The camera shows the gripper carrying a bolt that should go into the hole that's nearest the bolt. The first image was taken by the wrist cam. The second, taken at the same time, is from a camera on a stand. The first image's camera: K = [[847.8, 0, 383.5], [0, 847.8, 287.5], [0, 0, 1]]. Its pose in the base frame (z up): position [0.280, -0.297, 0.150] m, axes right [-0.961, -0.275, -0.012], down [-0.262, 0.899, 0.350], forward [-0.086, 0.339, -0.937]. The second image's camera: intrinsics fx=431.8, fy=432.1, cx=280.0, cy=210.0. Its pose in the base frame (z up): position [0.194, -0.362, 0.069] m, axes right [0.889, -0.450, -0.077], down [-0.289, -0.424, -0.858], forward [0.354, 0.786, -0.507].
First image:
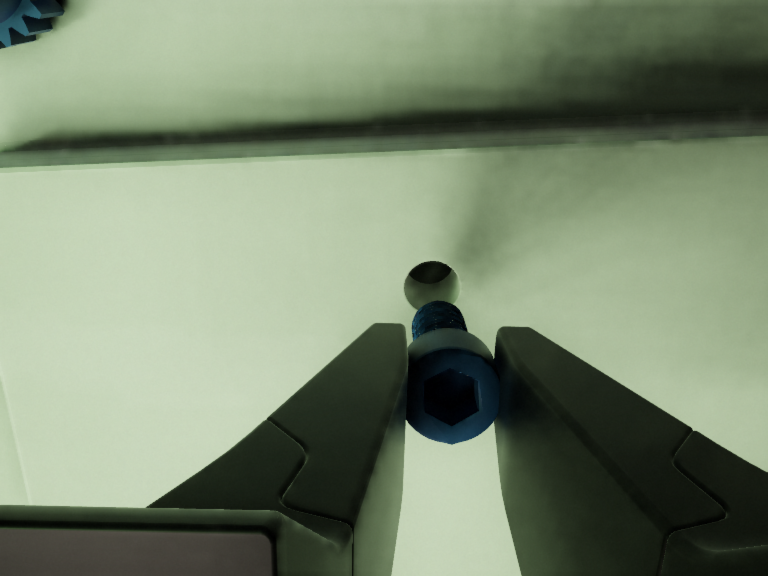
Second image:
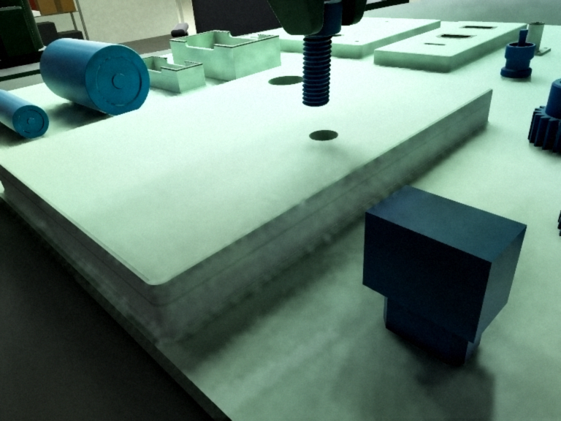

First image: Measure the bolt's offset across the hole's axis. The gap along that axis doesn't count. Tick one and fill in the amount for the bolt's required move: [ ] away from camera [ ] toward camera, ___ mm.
Toward camera, 2 mm
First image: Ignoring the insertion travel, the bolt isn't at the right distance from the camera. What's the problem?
It's too far from the camera.
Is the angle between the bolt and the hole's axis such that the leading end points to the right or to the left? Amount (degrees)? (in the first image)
left, 1°
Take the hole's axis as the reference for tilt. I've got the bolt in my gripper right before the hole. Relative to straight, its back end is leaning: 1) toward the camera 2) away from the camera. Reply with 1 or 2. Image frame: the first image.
1
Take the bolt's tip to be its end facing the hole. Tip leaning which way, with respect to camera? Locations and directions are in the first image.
Away from the camera.
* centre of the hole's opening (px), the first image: (432, 287)
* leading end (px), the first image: (438, 324)
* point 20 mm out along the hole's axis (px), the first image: (438, 337)
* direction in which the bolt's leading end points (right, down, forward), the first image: [0.01, -0.27, 0.96]
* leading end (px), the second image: (315, 102)
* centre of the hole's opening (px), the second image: (323, 134)
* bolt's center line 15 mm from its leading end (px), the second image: (317, 51)
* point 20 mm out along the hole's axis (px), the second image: (321, 69)
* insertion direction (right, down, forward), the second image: [0.08, 0.86, 0.51]
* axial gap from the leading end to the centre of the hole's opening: 10 mm
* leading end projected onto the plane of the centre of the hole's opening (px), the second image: (316, 133)
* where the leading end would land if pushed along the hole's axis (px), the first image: (435, 301)
